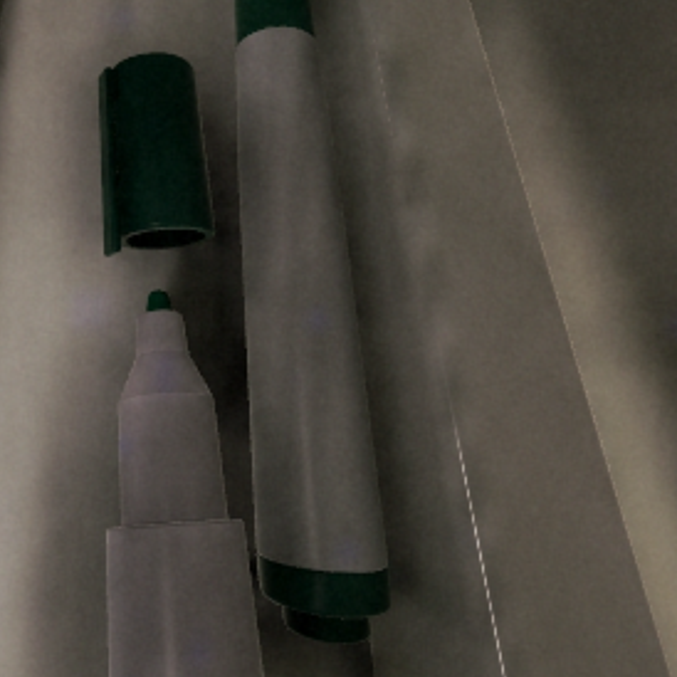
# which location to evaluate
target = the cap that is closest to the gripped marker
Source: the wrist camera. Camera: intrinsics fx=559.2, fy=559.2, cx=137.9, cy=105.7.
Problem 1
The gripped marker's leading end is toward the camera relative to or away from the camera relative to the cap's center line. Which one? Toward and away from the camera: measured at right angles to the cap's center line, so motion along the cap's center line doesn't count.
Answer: toward

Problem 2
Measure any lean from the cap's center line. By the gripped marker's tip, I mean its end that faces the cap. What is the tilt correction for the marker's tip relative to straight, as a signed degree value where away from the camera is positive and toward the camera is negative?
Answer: -11°

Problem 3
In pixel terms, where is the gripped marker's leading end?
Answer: (157, 291)

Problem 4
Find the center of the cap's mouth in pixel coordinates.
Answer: (165, 239)

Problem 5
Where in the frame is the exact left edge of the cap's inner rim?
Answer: (125, 242)

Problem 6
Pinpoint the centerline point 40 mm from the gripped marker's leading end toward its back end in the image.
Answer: (182, 630)

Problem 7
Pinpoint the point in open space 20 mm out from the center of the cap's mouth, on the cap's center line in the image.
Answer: (176, 365)

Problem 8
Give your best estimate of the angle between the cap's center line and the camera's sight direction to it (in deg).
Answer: 77°

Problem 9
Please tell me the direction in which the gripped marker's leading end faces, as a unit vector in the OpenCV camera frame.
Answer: [-0.05, -0.79, 0.61]

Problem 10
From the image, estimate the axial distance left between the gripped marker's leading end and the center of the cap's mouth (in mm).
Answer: 9.2 mm

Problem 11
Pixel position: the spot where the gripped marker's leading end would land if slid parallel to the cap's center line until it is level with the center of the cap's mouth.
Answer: (153, 234)

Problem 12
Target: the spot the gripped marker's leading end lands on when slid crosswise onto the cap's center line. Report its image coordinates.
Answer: (170, 293)

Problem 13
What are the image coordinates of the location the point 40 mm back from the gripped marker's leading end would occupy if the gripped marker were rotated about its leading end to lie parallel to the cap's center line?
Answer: (181, 614)
